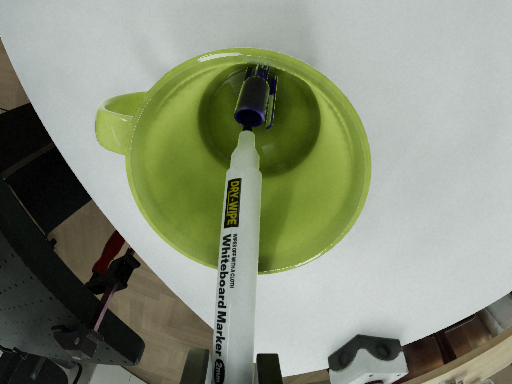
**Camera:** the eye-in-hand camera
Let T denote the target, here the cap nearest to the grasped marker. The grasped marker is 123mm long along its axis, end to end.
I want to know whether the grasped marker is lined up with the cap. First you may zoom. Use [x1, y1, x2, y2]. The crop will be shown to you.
[190, 90, 290, 190]
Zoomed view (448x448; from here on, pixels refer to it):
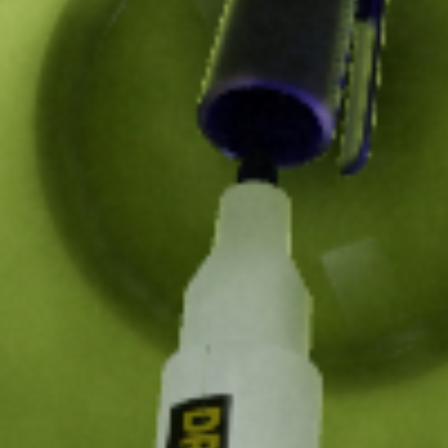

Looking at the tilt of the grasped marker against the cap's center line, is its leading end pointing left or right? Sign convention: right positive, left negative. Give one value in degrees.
-6

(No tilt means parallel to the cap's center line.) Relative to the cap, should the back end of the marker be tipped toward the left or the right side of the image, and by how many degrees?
Toward the left side, 6 degrees

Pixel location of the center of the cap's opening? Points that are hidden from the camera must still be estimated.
[264, 127]

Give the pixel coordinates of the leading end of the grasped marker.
[259, 147]

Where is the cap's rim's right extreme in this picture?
[322, 139]

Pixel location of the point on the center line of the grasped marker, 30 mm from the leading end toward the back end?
[241, 393]

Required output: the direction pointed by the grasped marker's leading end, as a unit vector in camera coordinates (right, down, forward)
[0.04, -0.91, 0.42]

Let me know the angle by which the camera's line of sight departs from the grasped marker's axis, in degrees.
50°

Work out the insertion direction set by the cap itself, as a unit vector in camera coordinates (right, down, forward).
[0.15, -0.90, 0.42]

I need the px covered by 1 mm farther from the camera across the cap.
5.8

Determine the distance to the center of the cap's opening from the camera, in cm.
13.3 cm

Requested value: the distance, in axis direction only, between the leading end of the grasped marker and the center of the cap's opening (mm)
4.4 mm

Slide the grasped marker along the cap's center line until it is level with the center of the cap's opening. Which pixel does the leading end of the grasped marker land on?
[266, 117]

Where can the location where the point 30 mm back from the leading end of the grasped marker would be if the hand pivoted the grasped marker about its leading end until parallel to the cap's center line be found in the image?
[207, 390]

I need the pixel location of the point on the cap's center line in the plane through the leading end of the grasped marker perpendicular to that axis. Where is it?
[257, 157]

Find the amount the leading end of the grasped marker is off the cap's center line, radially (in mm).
1.7 mm
